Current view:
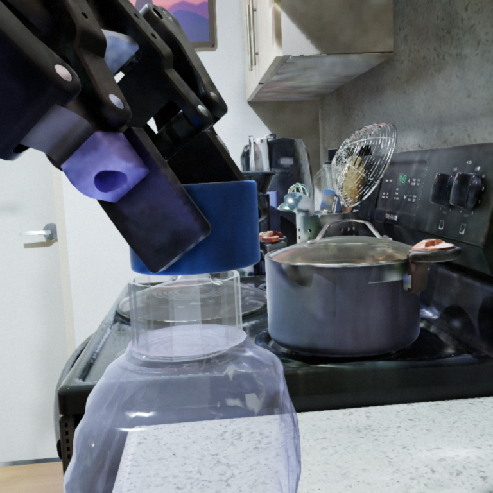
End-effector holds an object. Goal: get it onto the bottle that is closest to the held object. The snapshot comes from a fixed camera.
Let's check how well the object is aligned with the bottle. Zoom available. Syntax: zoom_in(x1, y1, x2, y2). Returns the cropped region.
zoom_in(50, 70, 310, 330)
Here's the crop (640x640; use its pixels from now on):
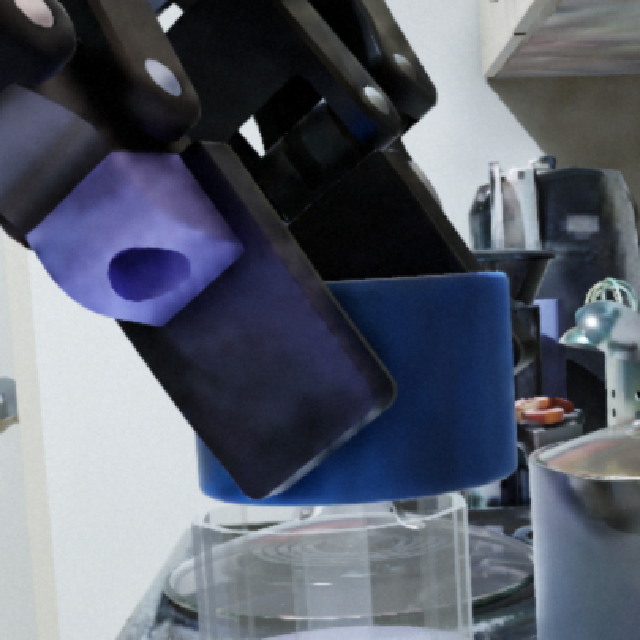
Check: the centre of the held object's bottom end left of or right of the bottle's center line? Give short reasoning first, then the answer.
Lower end at (359, 483), bottle at (330, 508)
Gap along the axis ≈ 2.9 mm
Pushed straight on, it lands at (361, 505)
Its miss has a component of 31.4 px right
Scale that way ≈ 7.64 px/mm
Offset = 31.4 / 7.64 = 4.1 mm
So: Right
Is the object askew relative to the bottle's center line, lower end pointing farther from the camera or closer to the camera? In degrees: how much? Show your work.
If it were straight, the object would be seen about 82° from end-on
It's seen about 82° from end-on
Its back end leans 82 - 82 = 0°
So: 0°
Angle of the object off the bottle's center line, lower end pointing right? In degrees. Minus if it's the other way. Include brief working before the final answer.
Lower end at (359, 483)
20 mm back along its center line: (350, 331)
If it were straight, that would be at (350, 331)
The difference has a component of 0.3 px left
At about 7.71 px/mm, that's 0.3 / 7.71 = 0.0 mm
Its back end leans asin(0.0 / 20) = 0° that way
So: 0
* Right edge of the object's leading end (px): (517, 472)
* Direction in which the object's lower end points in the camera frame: [0.05, 0.99, 0.11]
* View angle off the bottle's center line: 81°
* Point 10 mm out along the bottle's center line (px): (325, 432)
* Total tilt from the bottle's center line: 1°
